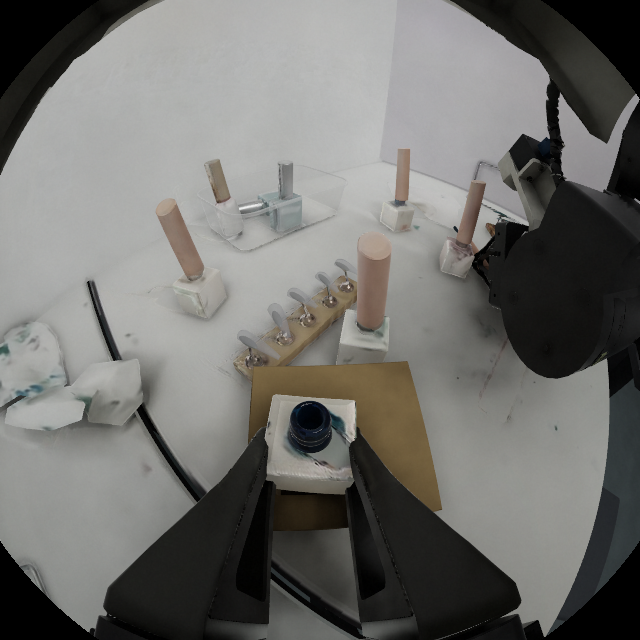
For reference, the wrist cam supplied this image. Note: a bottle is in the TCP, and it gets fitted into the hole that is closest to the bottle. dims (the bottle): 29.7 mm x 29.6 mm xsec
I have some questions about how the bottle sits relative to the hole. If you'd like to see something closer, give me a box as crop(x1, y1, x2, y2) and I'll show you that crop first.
crop(250, 380, 390, 520)
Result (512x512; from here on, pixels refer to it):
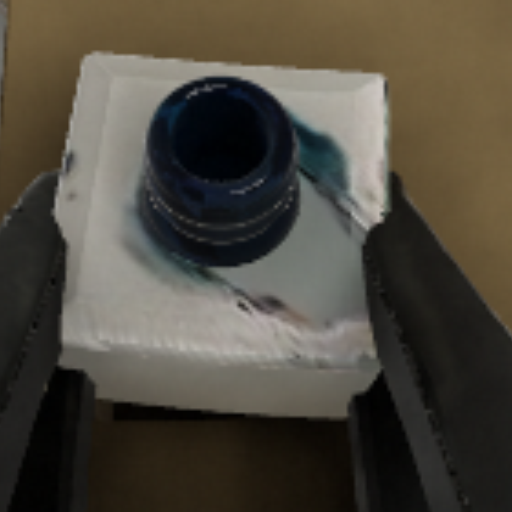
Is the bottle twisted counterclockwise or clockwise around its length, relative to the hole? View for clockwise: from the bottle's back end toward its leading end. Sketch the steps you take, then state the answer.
Across its leading end, its midline runs from (93, 274) to (356, 295)
Matched to the hole, that would run from (92, 290) to (355, 279)
So it's rolled about 8° clockwise
=> Clockwise
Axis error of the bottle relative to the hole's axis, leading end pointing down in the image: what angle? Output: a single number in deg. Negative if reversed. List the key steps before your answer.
Leading end at (224, 288)
30 mm back along its center line: (221, 189)
If it were straight, that would be at (228, 215)
The difference has a component of 26.0 px up in the image
At about 10.88 px/mm, that's 26.0 / 10.88 = 2.4 mm
Its back end leans asin(2.4 / 30) = 5° that way, so its leading end points down in the image
=> 5
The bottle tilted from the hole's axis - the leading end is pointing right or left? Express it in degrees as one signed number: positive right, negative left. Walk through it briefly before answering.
Leading end at (224, 288)
30 mm back along its center line: (221, 189)
If it were straight, that would be at (228, 215)
The difference has a component of 7.2 px left
At about 11.75 px/mm, that's 7.2 / 11.75 = 0.6 mm
Its back end leans asin(0.6 / 30) = 1° that way, so its leading end points right
=> 1
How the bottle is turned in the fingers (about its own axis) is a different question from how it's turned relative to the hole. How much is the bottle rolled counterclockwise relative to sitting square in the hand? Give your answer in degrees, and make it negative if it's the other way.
-6
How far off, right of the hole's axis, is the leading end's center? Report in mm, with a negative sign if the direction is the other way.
-0.4
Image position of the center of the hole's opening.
(228, 288)
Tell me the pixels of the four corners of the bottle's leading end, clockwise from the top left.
(111, 160), (359, 179), (352, 420), (74, 396)
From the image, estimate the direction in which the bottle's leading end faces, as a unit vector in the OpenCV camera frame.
[-0.02, 0.73, 0.69]
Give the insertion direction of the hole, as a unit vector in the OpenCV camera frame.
[-0.04, 0.67, 0.74]
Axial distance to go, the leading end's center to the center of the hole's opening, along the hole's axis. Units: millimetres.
Unclear from nearly end-on: about 0 to 4 mm. A side view would help.
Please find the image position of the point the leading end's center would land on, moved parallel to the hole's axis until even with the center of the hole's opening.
(224, 290)
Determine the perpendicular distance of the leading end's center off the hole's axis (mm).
0.5
